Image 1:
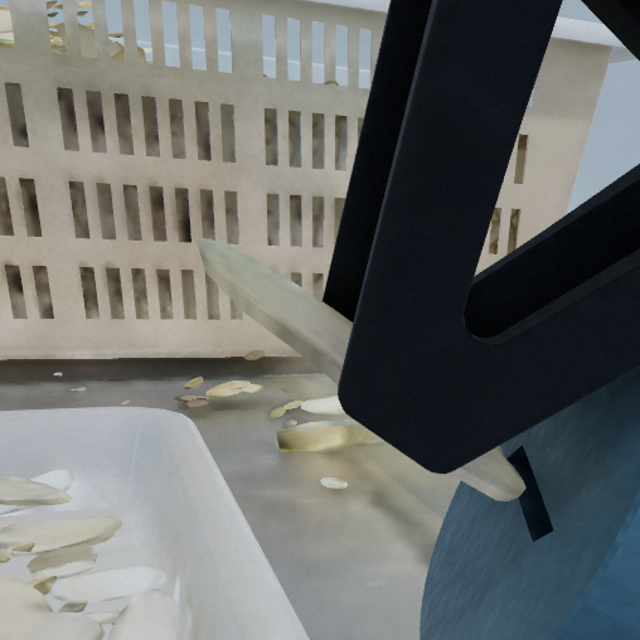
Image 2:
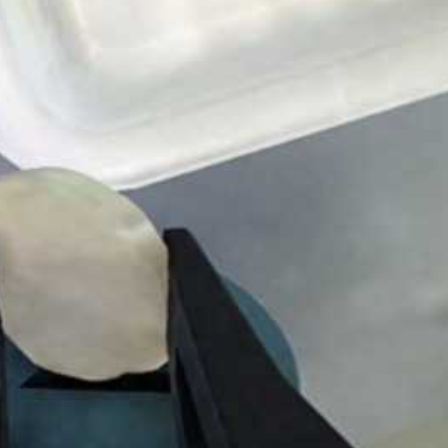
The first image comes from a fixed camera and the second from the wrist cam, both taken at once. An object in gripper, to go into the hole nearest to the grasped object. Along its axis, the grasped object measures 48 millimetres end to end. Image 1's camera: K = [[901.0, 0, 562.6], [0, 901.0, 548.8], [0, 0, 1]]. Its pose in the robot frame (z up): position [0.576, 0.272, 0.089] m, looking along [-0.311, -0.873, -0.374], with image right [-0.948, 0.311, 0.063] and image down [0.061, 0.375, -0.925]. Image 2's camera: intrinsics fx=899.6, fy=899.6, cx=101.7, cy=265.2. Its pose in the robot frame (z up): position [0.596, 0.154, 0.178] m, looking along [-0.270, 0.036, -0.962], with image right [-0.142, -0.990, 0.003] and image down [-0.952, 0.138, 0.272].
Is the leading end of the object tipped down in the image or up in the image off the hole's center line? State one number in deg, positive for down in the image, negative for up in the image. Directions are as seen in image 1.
8
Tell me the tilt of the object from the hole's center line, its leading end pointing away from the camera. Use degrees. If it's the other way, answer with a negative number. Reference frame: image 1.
5
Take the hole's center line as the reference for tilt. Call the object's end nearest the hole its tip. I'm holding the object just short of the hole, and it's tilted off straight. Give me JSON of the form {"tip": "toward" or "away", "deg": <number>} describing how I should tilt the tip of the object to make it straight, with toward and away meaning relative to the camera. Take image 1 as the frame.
{"tip": "toward", "deg": 5}
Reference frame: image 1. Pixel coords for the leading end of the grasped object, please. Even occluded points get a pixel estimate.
(519, 486)
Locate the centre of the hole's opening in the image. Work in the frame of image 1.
(527, 491)
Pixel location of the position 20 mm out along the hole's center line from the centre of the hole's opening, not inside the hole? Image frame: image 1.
(396, 421)
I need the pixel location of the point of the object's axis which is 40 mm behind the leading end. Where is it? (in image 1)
(261, 292)
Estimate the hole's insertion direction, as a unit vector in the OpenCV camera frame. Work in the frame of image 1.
[0.81, 0.41, 0.43]
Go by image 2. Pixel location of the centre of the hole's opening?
(107, 380)
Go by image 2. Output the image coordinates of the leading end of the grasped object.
(106, 375)
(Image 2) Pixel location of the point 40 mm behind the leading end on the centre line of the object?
(56, 211)
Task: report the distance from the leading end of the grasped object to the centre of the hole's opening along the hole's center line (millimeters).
1.3 mm
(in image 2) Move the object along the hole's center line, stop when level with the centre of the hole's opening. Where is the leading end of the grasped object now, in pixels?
(107, 380)
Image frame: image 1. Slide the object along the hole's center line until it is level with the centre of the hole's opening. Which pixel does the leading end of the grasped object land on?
(527, 491)
